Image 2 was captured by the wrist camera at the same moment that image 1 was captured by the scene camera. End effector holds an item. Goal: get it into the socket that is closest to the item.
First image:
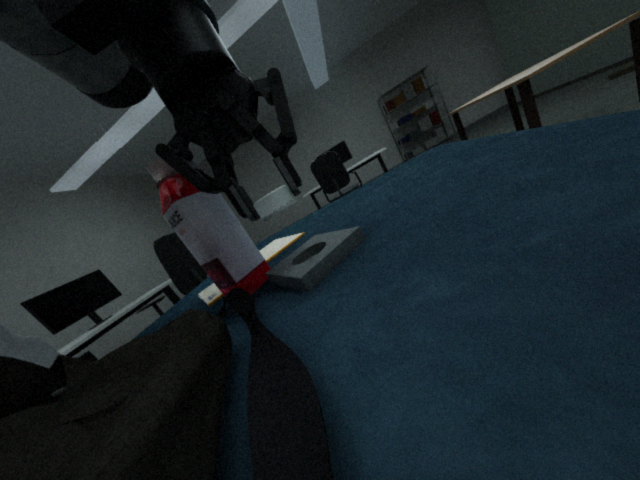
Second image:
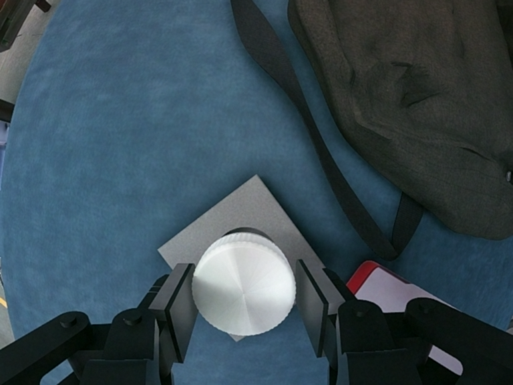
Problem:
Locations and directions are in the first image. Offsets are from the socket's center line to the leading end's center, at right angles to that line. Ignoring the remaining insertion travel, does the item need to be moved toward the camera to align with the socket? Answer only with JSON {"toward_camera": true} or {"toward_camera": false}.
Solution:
{"toward_camera": false}
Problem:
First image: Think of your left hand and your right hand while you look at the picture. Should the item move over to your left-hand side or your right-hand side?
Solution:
It should move over to the right-hand side.
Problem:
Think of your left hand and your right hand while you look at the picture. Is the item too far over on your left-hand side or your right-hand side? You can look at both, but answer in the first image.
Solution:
It's too far over on the left-hand side.
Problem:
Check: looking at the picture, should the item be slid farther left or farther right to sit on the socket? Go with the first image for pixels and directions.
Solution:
Farther right
